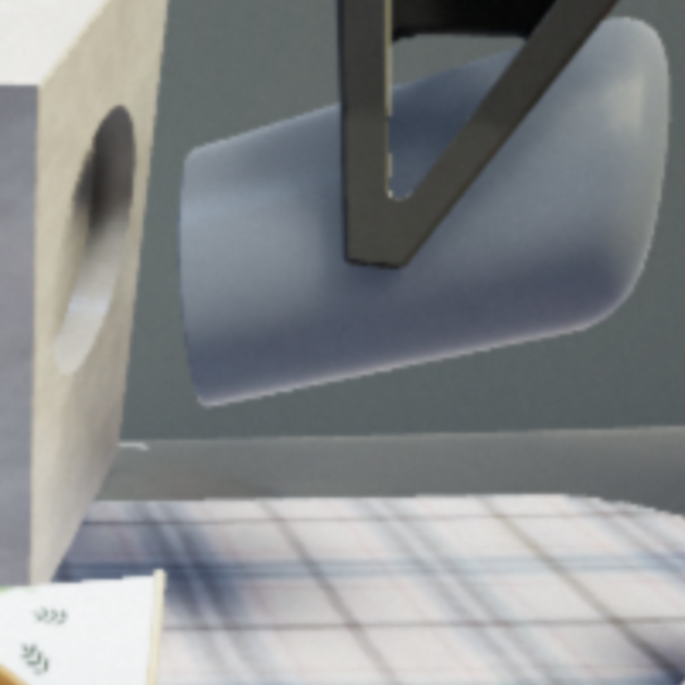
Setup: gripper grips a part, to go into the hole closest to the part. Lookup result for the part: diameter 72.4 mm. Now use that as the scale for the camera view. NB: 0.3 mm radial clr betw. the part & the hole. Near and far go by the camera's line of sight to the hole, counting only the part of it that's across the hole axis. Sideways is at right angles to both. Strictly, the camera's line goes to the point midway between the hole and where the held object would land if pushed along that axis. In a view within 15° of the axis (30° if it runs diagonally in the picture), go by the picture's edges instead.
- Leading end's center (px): [201, 284]
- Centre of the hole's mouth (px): [94, 248]
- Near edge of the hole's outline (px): [60, 244]
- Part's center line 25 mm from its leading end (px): [291, 261]
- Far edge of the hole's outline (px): [122, 252]
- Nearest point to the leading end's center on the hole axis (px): [202, 257]
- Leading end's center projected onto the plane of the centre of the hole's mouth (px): [97, 274]
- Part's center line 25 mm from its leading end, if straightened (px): [286, 292]
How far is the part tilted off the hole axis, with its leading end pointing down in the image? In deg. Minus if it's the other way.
19
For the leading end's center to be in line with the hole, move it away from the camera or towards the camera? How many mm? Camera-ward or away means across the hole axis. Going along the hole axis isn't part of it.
Can't tell exactly from this view: probably between 19.0 mm towards and 2.0 mm towards. I'd look again from closer, or from another side.
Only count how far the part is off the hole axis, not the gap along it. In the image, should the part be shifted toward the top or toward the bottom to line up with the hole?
Toward the top
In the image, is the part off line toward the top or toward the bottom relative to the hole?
Toward the bottom
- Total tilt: 19°
